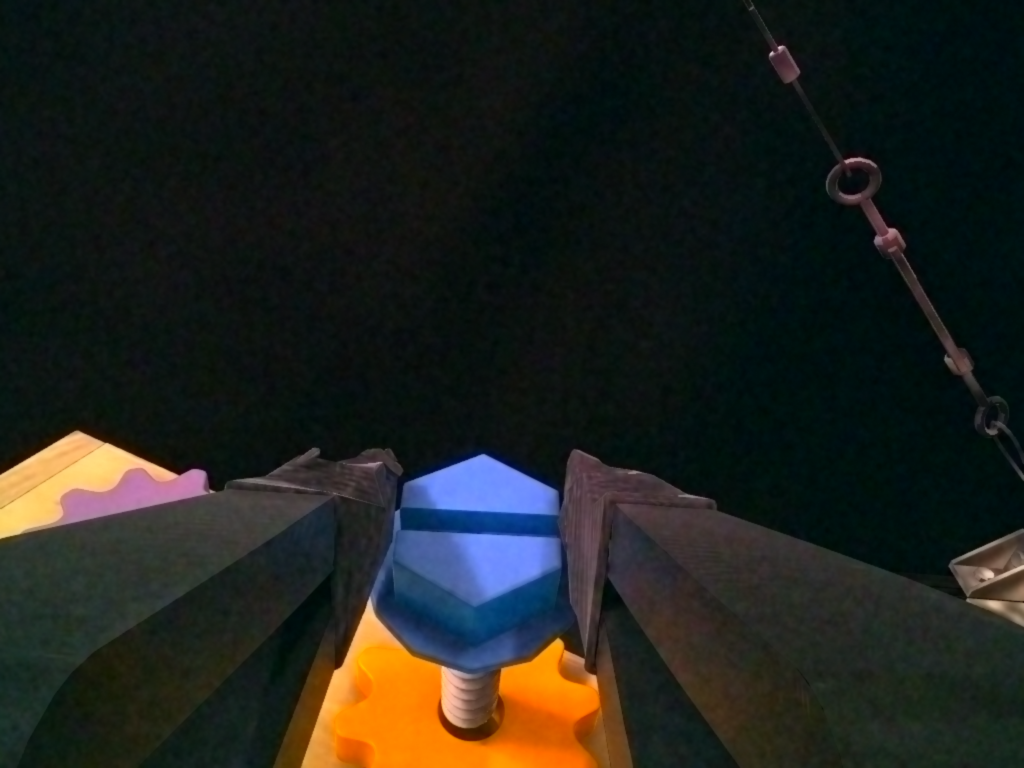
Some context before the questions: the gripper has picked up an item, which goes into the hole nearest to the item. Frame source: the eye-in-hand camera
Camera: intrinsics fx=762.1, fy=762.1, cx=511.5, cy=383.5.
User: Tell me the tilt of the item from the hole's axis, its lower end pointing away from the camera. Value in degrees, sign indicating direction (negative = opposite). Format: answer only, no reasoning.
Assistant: 10
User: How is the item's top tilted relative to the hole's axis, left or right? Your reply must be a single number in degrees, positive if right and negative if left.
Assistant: -1
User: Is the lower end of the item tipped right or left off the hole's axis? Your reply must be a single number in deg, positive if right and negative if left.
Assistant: 1
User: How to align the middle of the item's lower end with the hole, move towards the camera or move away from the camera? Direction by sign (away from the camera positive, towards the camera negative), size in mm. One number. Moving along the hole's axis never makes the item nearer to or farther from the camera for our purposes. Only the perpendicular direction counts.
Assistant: 0.4
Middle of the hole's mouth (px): x=471, y=709
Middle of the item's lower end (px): x=470, y=699
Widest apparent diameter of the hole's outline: 67 px
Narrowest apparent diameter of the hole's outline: 60 px
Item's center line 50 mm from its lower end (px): x=478, y=556
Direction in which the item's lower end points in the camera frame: [-0.06, 0.73, 0.68]
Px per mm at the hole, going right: 4.9
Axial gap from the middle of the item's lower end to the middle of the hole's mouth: 3.7 mm
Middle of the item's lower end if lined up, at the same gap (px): x=472, y=698
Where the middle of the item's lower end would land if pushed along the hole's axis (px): x=468, y=710
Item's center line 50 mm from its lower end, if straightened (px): x=490, y=516
